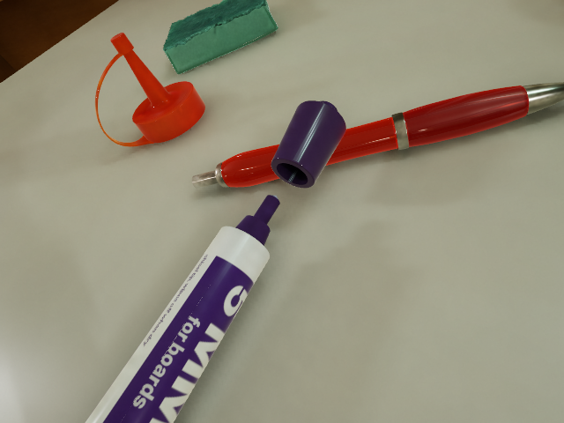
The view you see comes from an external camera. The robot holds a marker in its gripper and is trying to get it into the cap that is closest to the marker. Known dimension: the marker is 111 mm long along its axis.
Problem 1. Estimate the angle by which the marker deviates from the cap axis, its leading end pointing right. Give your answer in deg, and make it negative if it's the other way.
3.6
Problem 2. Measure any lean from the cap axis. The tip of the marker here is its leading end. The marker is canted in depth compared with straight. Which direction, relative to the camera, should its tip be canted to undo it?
Toward the camera
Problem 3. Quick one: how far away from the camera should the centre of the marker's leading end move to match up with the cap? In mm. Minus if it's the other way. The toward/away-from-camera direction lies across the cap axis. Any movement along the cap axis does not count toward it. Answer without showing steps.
-3.4
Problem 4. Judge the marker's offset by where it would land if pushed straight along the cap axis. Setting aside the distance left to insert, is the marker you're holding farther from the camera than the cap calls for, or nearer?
Farther
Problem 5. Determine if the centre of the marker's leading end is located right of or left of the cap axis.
Left
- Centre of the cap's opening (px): (292, 174)
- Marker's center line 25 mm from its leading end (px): (235, 259)
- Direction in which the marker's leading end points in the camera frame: [0.47, -0.77, 0.43]
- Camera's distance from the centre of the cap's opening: 11.2 cm
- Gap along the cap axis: 7.8 mm
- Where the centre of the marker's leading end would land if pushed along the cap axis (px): (286, 176)
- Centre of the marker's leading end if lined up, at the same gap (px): (281, 193)
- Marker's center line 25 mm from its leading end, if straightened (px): (239, 263)
